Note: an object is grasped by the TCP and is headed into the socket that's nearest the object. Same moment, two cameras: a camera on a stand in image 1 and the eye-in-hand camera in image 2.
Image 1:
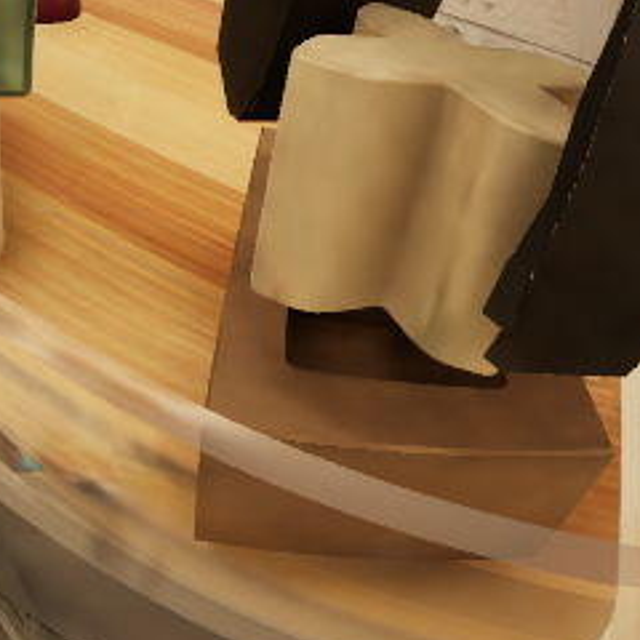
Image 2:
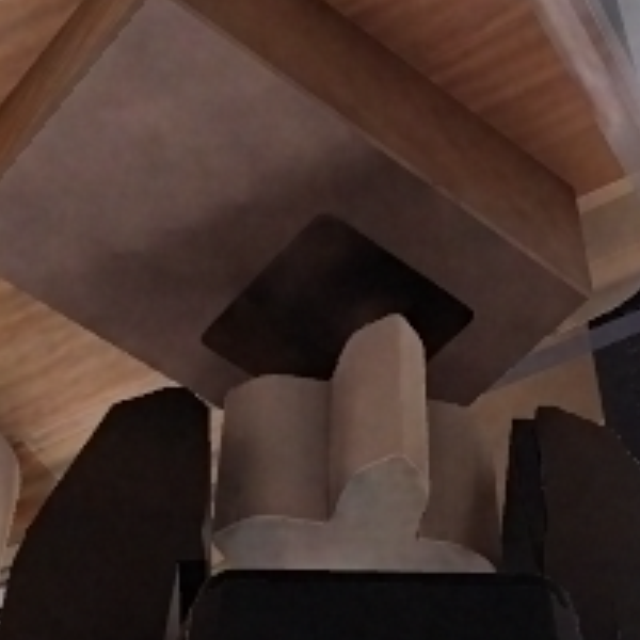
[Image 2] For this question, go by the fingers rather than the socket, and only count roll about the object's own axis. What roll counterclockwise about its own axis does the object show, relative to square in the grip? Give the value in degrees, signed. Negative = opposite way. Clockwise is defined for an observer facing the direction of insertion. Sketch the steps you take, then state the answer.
Across its leading end, its midline runs from (274, 455) to (449, 376)
Square in the fingers, that would run from (257, 413) to (462, 419)
So it's rolled about 33° counterclockwise
Answer: 33
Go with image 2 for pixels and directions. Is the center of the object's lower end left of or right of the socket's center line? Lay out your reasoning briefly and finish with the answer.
Leading end at (360, 416), socket at (336, 327)
Gap along the axis ≈ 10.6 mm
Pushed straight in, it lands at (360, 362)
Its miss has a component of 24.2 px right
Scale that way ≈ 7.89 px/mm
Offset = 24.2 / 7.89 = 3.1 mm
Answer: Right
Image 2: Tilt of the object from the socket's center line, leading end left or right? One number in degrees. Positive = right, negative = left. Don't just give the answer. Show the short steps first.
Leading end at (360, 416)
20 mm back along its center line: (359, 533)
If it were straight, that would be at (359, 532)
The difference has a component of 0.2 px left
At about 8.82 px/mm, that's 0.2 / 8.82 = 0.0 mm
Its rear end leans asin(0.0 / 20) = 0° that way
Answer: 0
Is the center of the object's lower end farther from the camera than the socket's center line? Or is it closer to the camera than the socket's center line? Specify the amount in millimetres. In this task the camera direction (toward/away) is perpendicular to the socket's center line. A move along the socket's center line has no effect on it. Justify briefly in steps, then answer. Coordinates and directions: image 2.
Image 2: leading end at (360, 416), socket at (336, 327)
Image 1: leading end at (398, 270), socket at (392, 309)
Let g be the gap along the axis, d the offset away from image 2's camera, and s the offset to the right in image 2
s ≈ 3.1 mm
In image 2 it looks 10.9 mm out along the axis: 0.61 g + 0.79 d - 0.01 s = 10.9
In image 1 it looks 4.2 mm out along the axis: 0.78 g - 0.52 d - 0.36 s = 4.2
Solving: g = 10.6 mm, d = 5.7 mm
Answer: 5.7 mm farther
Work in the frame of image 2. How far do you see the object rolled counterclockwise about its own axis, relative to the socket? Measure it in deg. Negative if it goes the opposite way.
-20
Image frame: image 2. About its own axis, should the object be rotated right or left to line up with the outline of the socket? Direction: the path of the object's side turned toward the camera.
Left
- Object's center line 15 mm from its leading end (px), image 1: (435, 150)
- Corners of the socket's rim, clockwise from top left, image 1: (293, 234), (471, 263), (511, 390), (283, 366)
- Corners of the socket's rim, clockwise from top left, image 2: (323, 207), (479, 314), (348, 434), (194, 340)
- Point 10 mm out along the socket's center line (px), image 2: (335, 377)
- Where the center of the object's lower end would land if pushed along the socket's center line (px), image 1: (375, 339)
